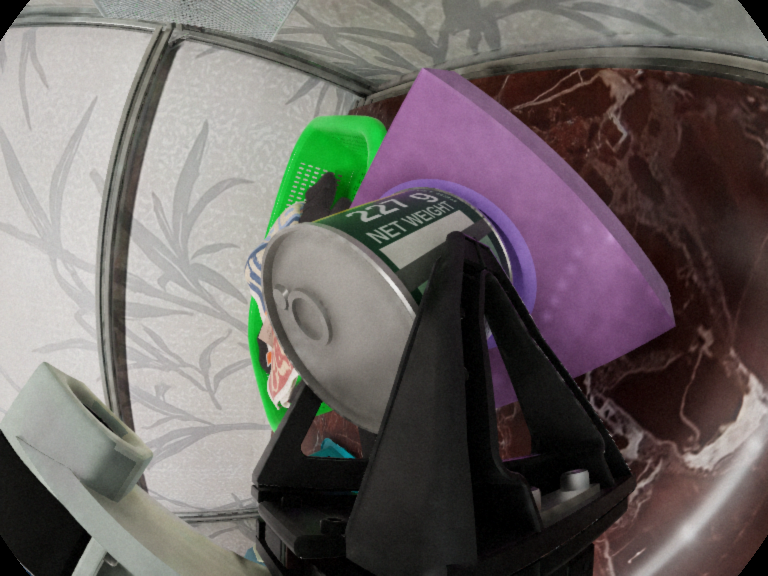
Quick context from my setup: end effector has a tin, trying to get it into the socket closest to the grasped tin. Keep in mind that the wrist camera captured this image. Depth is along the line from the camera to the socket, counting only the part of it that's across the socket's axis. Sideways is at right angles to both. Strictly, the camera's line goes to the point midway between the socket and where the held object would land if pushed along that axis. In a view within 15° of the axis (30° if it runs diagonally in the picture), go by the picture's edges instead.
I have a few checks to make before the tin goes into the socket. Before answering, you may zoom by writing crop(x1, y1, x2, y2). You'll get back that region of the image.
crop(290, 20, 630, 360)
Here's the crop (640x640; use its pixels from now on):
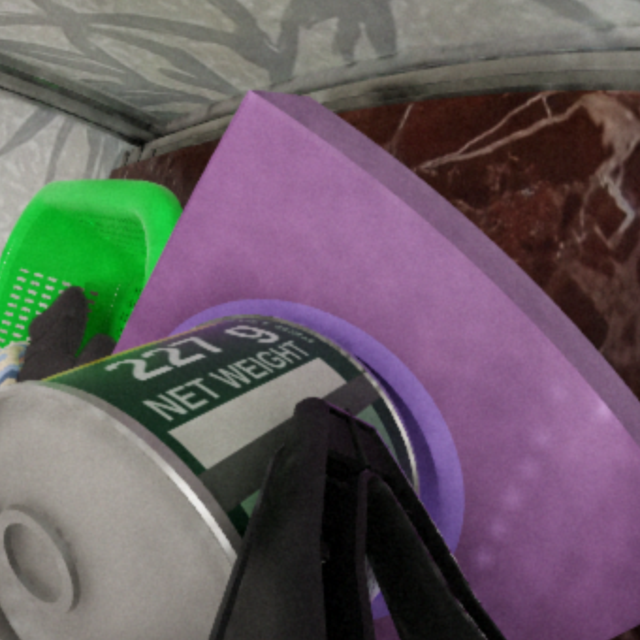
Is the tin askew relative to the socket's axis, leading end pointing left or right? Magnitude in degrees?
5° right
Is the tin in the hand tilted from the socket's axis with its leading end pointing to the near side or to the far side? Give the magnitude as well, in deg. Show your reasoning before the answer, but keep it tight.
If it were straight, the tin would be seen about 42° from end-on
It's seen about 39° from end-on
Its tail end leans 42 - 39 = 3° to the near side, so its leading end points to the far side
Answer: 3° to the far side
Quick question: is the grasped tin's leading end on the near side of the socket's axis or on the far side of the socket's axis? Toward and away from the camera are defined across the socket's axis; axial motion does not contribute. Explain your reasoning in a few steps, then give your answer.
Leading end at [265, 475], socket at [282, 480]
Gap along the axis ≈ 8.7 mm
Pushed straight in, it lands at [282, 457]
Its miss has a component of 15.7 px to the near side
Scale that way ≈ 3.11 px/mm
Offset = 15.7 / 3.11 = 5.0 mm
Answer: near side
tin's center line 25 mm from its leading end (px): [201, 521]
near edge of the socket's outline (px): [382, 377]
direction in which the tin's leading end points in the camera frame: [0.61, -0.40, 0.68]
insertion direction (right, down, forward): [0.58, -0.51, 0.64]
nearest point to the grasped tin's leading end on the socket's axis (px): [265, 497]
